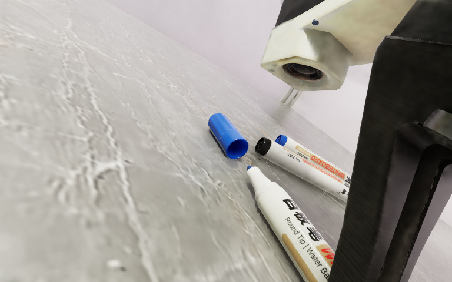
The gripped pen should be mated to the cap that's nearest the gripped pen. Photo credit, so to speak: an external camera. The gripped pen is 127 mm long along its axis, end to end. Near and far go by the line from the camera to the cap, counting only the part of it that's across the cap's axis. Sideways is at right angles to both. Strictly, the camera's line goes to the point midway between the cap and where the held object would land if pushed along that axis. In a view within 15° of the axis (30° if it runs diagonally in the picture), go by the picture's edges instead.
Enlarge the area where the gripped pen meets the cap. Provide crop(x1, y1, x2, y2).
crop(200, 140, 300, 240)
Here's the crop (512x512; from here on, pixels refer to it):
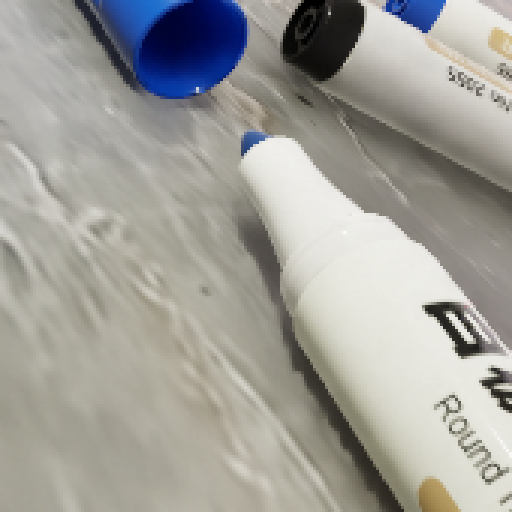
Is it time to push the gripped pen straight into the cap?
Yes. It's lined up and straight, so guide it straight in.
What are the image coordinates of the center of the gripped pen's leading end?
(247, 134)
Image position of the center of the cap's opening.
(191, 48)
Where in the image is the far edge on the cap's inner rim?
(215, 80)
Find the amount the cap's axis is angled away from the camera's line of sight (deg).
42.8
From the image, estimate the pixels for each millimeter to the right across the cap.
9.0
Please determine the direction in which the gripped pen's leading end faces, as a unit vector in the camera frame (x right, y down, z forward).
[-0.35, -0.52, 0.78]
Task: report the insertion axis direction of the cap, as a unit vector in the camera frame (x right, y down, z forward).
[-0.37, -0.52, 0.77]
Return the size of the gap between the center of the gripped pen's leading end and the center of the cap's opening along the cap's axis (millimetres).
16.9
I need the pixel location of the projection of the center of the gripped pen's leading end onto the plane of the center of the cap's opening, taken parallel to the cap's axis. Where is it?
(180, 42)
